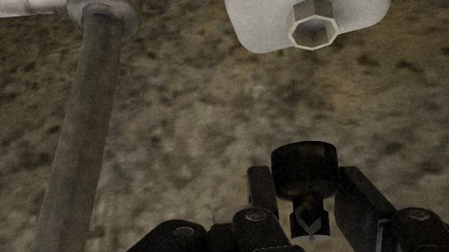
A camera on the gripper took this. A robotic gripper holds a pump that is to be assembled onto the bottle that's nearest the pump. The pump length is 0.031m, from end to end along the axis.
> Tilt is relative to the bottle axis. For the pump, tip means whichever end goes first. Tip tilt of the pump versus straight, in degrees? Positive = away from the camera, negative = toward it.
-11°

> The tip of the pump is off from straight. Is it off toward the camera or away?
toward

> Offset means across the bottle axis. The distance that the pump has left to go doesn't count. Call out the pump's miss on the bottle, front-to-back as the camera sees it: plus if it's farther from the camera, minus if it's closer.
+10.5 mm

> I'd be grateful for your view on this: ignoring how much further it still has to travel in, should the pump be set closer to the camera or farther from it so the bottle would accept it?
closer

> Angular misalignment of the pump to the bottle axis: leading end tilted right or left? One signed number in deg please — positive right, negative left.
1

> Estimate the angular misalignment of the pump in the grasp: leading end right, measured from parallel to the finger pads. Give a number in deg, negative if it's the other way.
0

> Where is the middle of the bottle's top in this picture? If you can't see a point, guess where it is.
(313, 33)

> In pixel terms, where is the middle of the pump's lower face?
(303, 152)

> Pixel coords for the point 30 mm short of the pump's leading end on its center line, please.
(310, 238)

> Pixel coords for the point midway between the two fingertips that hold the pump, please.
(302, 191)

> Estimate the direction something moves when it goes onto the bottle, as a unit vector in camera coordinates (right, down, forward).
[0.00, -0.85, 0.53]

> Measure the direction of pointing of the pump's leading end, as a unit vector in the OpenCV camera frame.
[-0.02, -0.93, 0.36]

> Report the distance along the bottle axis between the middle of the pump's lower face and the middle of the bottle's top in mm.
45.0 mm

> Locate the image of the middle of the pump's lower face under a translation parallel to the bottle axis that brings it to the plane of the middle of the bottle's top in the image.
(292, 54)

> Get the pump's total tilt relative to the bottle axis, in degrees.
11 degrees
